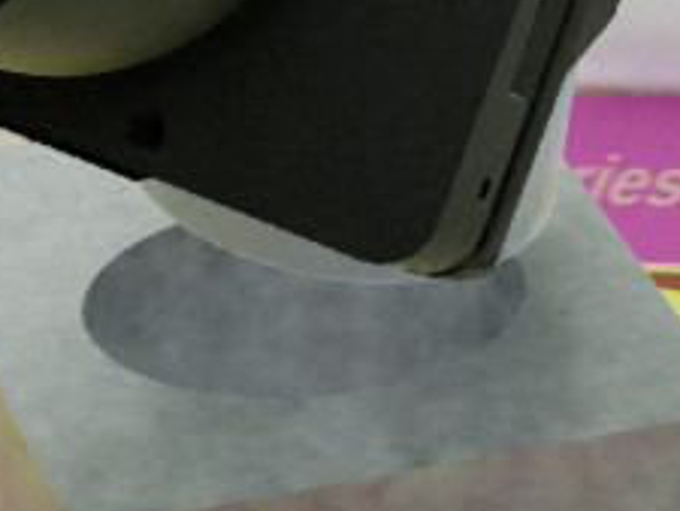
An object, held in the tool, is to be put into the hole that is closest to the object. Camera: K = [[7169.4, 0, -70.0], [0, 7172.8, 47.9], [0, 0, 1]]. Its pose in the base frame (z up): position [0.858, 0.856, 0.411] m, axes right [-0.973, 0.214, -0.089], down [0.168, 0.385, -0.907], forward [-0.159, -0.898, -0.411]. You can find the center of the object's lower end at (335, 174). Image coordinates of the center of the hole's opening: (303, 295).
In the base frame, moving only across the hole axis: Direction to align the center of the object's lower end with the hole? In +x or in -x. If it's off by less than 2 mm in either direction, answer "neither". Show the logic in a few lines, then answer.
Move right ≈ -4.5 mm, along [-0.97, 0.23, 0.00]
Move away from the camera ≈ -5.9 mm, along [-0.23, -0.97, 0.00]
x: -4.5 × -0.97 + -5.9 × -0.23 = 5.7 mm
Final answer: +x

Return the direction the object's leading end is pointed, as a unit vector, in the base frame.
[0.19, -0.13, -0.97]

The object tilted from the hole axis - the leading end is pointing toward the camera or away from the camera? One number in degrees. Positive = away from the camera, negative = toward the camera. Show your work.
If it were straight, the object would be seen about 64° from end-on
It's seen about 60° from end-on
Its rear end leans 64 - 60 = 4° toward the camera, so its leading end points away from the camera
Final answer: 4

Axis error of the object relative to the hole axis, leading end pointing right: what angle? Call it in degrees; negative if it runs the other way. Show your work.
Leading end at (335, 174)
10 mm back along its center line: (348, 96)
If it were straight, that would be at (329, 92)
The difference has a component of 19.3 px right
At about 9.09 px/mm, that's 19.3 / 9.09 = 2.1 mm
Its rear end leans asin(2.1 / 10) = 12° that way, so its leading end points left
Final answer: -12

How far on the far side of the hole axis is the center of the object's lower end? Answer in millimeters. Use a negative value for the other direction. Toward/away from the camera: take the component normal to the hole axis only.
5.9

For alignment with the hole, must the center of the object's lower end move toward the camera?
yes

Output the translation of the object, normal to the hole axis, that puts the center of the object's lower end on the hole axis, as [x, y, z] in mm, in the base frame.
[5.7, 4.7, 0.0]

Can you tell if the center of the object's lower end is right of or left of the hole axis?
right

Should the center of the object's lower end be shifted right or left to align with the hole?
left

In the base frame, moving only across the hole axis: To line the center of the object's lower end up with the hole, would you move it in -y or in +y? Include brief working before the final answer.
Move right ≈ -4.5 mm, along [-0.97, 0.23, 0.00]
Move away from the camera ≈ -5.9 mm, along [-0.23, -0.97, 0.00]
y: -4.5 × 0.23 + -5.9 × -0.97 = 4.7 mm
Final answer: +y
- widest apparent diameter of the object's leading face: 436 px
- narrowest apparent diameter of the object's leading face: 214 px
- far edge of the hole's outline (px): (297, 198)
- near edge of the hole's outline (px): (310, 397)
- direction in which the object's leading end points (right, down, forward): [-0.12, 0.87, 0.49]
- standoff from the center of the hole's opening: 11.7 mm
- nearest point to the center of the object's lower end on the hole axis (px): (296, 200)
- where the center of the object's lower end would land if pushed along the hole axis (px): (342, 269)
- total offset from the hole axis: 7.4 mm
